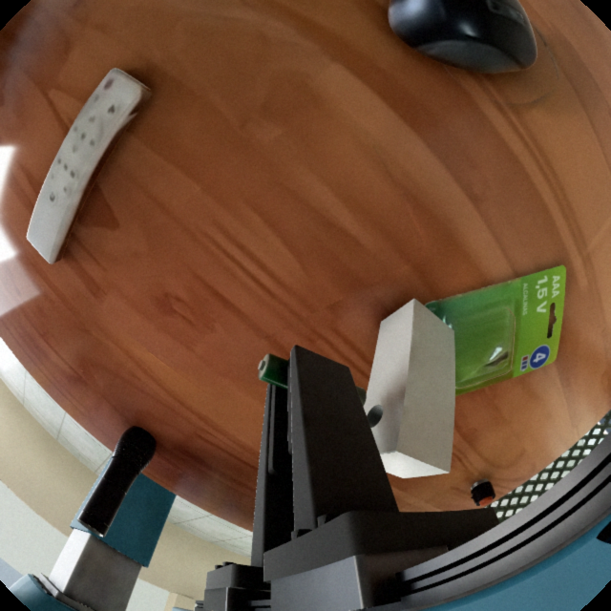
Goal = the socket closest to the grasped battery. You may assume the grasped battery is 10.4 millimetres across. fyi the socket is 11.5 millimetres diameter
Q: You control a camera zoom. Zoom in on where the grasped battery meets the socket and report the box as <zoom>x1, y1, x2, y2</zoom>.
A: <zoom>320, 360, 420, 460</zoom>
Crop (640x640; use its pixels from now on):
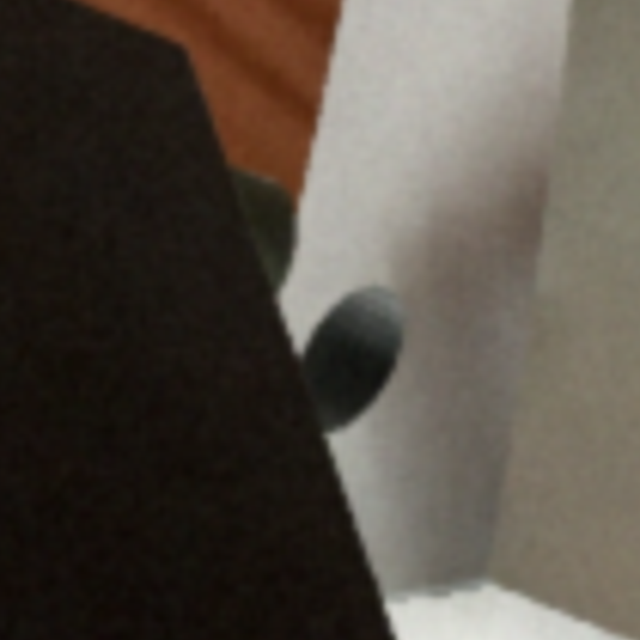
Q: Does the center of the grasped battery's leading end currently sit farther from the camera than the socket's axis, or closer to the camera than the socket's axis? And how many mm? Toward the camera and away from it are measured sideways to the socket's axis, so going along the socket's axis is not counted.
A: Closer, 3 mm
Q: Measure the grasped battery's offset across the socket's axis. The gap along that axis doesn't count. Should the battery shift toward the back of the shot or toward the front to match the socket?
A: Toward the back
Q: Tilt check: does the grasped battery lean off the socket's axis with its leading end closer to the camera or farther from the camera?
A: Farther
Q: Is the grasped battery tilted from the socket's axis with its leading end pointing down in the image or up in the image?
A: Up
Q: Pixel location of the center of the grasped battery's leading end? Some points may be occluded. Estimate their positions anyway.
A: (251, 256)
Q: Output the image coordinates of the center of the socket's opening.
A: (346, 359)
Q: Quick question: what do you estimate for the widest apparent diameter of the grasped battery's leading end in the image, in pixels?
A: 157 px
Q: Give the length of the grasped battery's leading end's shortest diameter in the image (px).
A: 88 px
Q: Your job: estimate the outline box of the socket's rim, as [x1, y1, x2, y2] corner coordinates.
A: [291, 286, 403, 435]
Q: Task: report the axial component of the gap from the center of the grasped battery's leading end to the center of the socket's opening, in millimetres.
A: 13 mm
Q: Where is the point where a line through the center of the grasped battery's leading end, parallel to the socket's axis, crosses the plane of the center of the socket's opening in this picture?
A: (392, 331)
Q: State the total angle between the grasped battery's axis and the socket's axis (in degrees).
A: 10 deg
